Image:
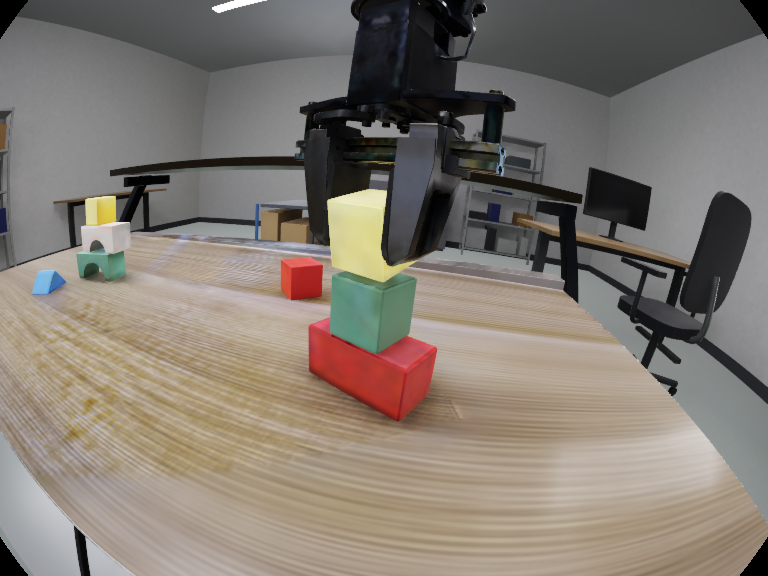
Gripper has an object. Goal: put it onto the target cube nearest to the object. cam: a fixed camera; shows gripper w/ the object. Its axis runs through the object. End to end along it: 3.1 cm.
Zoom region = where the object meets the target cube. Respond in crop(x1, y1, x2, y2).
crop(290, 180, 430, 320)
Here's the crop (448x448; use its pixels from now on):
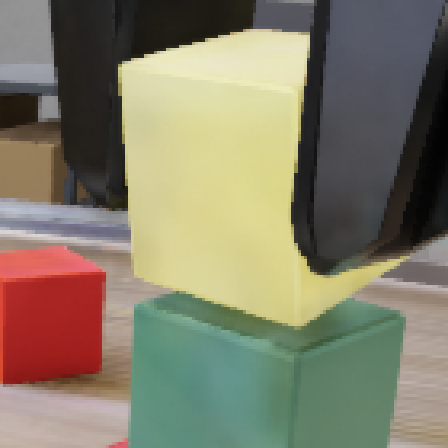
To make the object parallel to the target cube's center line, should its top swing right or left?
Right
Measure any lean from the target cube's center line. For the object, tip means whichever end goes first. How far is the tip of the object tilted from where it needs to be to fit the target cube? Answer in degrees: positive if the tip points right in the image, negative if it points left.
+6°
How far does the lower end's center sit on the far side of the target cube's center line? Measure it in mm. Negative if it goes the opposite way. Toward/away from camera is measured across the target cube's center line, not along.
-0.6
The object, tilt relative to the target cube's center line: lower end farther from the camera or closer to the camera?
Farther
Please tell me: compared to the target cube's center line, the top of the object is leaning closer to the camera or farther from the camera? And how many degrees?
10 degrees closer
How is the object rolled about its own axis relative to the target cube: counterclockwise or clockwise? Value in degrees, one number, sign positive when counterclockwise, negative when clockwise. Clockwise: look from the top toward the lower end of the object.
0
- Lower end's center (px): (275,267)
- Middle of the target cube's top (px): (274,305)
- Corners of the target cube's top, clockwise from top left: (130,299), (256,269), (411,312), (297,353)
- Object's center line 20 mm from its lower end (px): (273,131)
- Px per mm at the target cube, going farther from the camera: 1.9
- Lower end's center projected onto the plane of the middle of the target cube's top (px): (272,306)
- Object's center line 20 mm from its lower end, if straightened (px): (289,127)
